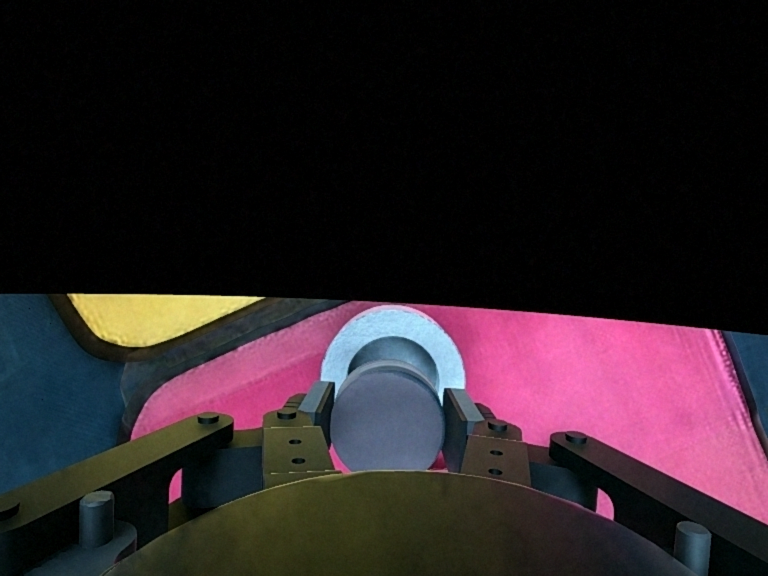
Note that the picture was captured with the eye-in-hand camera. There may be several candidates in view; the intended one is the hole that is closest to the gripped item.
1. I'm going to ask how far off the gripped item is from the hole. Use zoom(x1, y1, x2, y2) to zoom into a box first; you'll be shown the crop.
zoom(300, 260, 530, 490)
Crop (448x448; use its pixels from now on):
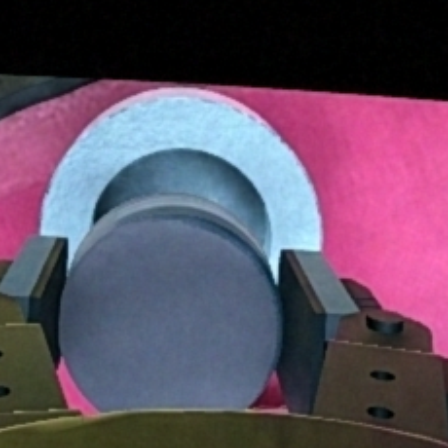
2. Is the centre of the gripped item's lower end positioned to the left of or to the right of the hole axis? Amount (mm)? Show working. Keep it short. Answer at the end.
Leading end at (170, 294), hole at (180, 239)
Gap along the axis ≈ 30.6 mm
Pushed straight in, it lands at (170, 253)
Its miss has a component of 10.3 px to the left
Scale that way ≈ 4.5 px/mm
Offset = 10.3 / 4.5 = 2.3 mm
Answer: Left, 2.3 mm
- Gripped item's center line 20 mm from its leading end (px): (170, 329)
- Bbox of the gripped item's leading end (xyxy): [66, 191, 273, 395]
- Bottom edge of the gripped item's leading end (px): (170, 395)
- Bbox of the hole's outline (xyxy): [88, 148, 271, 329]
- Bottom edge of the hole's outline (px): (180, 329)
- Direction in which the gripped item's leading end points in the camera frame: [0.00, -0.05, 1.00]
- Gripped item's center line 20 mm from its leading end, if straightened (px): (170, 329)
